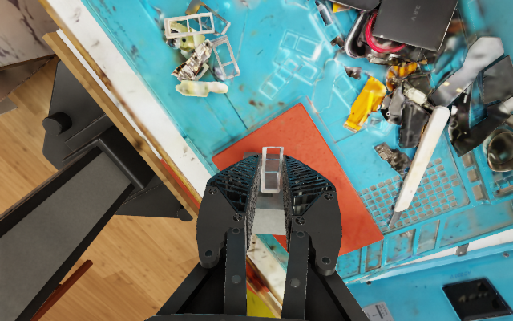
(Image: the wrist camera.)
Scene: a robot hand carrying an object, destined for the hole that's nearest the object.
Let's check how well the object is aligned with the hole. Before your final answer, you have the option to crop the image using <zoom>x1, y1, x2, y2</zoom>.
<zoom>210, 120, 310, 220</zoom>
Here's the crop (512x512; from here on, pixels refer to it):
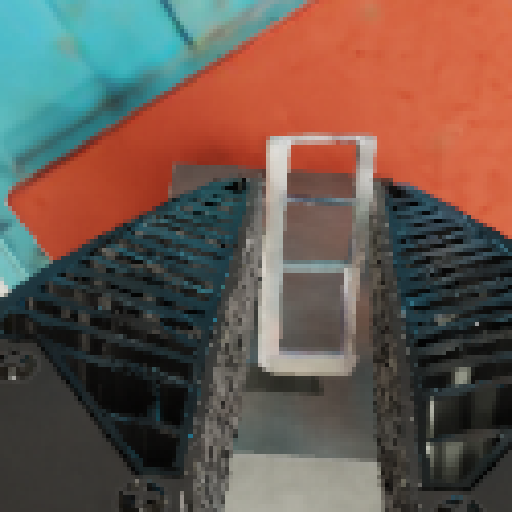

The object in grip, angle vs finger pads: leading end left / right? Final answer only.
Left

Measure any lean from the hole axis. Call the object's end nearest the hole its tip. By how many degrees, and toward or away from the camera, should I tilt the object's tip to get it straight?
4 degrees, away from the camera.

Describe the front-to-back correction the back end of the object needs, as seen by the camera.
Leaning toward the camera

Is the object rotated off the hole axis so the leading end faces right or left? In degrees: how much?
Right, 1°

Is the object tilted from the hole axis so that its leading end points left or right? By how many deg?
Right, 1°
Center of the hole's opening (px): (258, 377)
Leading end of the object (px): (305, 371)
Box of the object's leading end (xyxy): [259, 366, 353, 376]
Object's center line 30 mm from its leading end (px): (319, 179)
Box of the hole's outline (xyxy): [194, 360, 322, 395]
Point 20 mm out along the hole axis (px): (266, 259)
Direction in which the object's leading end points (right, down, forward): [-0.04, 0.91, 0.41]
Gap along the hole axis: 2.3 mm
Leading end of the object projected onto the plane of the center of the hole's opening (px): (304, 384)
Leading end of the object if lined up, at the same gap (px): (259, 364)
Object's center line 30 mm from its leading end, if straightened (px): (322, 187)
